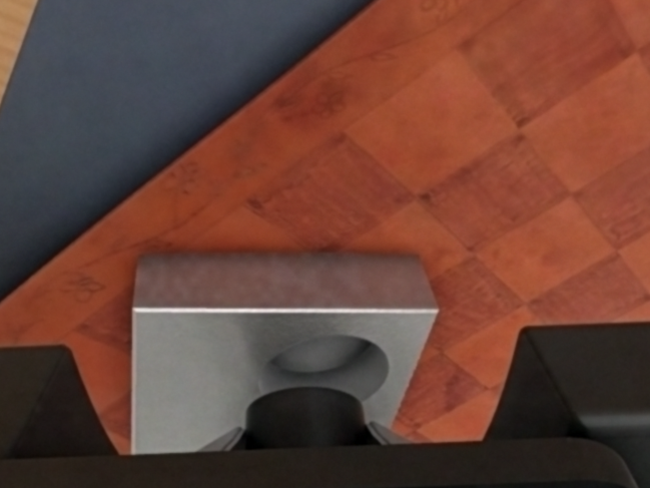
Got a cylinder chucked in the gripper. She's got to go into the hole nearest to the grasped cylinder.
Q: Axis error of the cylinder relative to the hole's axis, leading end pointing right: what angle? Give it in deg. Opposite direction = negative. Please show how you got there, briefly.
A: Leading end at [304, 412]
10 mm back along its center line: [306, 455]
If it were straight, that would be at [310, 452]
The difference has a component of 4.3 px left
At about 4.34 px/mm, that's 4.3 / 4.34 = 1.0 mm
Its tail end leans asin(1.0 / 10) = 6° that way, so its leading end points right
=> 6
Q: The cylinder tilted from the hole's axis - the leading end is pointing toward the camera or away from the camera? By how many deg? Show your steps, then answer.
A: If it were straight, the cylinder would be seen about 59° from end-on
It's seen about 67° from end-on
Its tail end leans 67 - 59 = 8° away from the camera, so its leading end points toward the camera
=> toward, 8°
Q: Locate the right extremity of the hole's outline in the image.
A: [389, 366]
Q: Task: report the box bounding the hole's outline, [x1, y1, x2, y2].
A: [259, 334, 389, 414]
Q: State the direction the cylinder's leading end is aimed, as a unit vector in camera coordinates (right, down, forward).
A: [-0.04, -0.70, 0.71]
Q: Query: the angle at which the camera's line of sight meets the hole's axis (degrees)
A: 56°
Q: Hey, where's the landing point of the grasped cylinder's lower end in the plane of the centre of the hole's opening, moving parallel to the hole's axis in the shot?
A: [300, 380]
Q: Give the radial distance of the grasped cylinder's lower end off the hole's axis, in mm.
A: 6.2 mm
